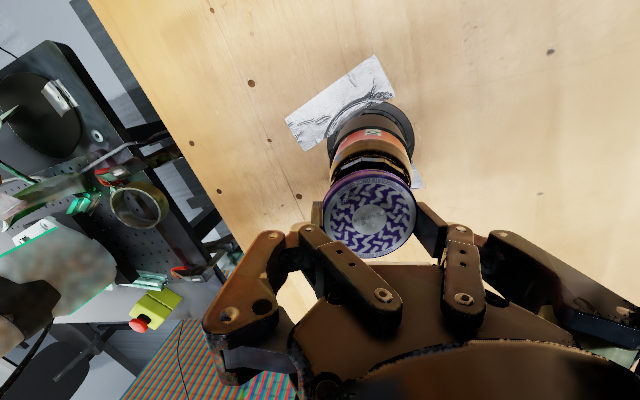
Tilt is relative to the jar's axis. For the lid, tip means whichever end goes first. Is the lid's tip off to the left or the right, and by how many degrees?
The left, 11°

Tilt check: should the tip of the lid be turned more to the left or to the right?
right

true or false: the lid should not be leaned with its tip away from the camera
true

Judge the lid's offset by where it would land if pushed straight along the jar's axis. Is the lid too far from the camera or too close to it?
Too far from the camera, by 5.7 mm.
